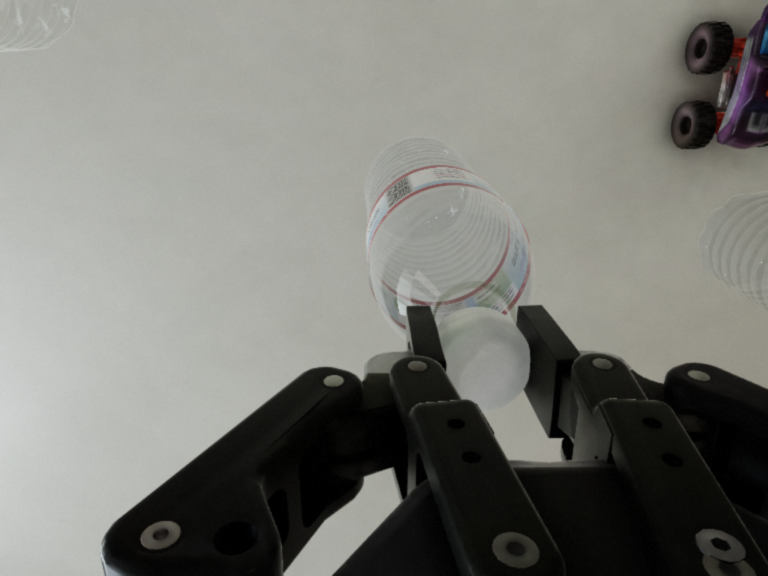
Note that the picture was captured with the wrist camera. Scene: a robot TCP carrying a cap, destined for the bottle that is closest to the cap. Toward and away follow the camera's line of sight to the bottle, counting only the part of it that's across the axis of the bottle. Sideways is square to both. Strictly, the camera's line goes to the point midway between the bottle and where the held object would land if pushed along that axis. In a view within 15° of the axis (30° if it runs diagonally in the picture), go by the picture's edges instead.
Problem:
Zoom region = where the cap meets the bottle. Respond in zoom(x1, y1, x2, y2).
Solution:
zoom(410, 260, 580, 430)
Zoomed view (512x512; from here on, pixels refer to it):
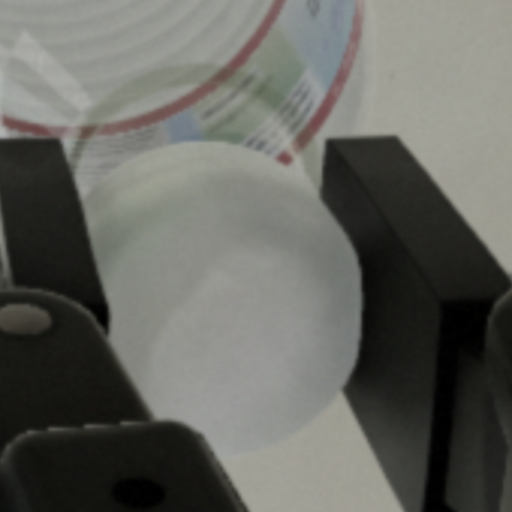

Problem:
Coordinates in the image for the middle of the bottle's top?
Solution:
(209, 234)

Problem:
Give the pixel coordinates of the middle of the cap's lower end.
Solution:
(196, 281)

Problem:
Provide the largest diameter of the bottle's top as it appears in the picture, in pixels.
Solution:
230 px

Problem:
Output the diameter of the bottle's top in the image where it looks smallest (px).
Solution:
196 px

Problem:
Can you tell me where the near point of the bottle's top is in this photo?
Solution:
(170, 140)

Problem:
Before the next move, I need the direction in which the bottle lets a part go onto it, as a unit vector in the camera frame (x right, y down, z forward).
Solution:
[-0.05, -0.38, 0.92]

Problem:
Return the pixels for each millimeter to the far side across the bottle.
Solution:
8.8

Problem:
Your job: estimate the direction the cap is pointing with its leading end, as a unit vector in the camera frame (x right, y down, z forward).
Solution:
[-0.03, -0.22, 0.98]

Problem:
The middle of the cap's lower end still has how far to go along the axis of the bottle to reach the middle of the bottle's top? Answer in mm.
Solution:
4.5 mm

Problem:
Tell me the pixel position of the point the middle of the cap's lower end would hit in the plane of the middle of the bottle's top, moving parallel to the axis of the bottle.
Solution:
(187, 259)

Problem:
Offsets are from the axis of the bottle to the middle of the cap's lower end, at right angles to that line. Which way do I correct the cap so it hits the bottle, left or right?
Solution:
right

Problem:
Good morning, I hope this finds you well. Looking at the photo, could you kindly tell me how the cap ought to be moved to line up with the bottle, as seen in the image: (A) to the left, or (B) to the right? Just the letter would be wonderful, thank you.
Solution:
B

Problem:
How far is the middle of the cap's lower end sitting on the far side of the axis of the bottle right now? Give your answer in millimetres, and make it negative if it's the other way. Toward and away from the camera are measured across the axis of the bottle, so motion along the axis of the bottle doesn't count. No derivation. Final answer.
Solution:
1.7

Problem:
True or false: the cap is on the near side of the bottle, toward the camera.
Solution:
False

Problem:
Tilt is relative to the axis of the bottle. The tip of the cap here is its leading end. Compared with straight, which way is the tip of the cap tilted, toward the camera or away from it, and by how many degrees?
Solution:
Away from the camera, 10°
